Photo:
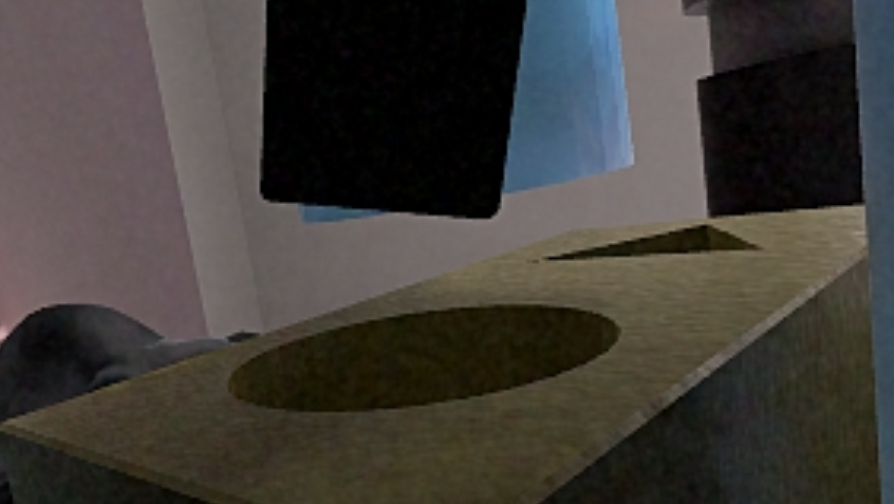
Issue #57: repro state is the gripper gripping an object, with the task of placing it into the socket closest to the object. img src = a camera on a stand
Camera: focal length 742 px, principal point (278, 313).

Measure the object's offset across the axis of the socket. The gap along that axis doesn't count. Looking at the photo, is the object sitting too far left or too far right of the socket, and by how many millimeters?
Too far right, 7 mm
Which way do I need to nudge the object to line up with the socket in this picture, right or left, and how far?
Left, 7 mm
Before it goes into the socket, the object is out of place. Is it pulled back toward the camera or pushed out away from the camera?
Pushed out
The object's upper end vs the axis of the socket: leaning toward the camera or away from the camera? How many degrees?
Toward, 1°
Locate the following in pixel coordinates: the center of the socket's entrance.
(413, 348)
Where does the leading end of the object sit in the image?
(458, 192)
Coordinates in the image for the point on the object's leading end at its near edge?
(467, 200)
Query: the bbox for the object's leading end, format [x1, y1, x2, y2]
[301, 162, 632, 223]
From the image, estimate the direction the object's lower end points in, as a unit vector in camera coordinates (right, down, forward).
[0.19, 0.97, 0.16]
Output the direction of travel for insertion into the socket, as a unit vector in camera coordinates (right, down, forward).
[0.18, 0.97, 0.16]
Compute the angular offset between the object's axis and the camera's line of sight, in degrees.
87°
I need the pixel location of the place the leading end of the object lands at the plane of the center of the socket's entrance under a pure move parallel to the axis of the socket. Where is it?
(475, 312)
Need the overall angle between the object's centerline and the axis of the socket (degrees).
1°
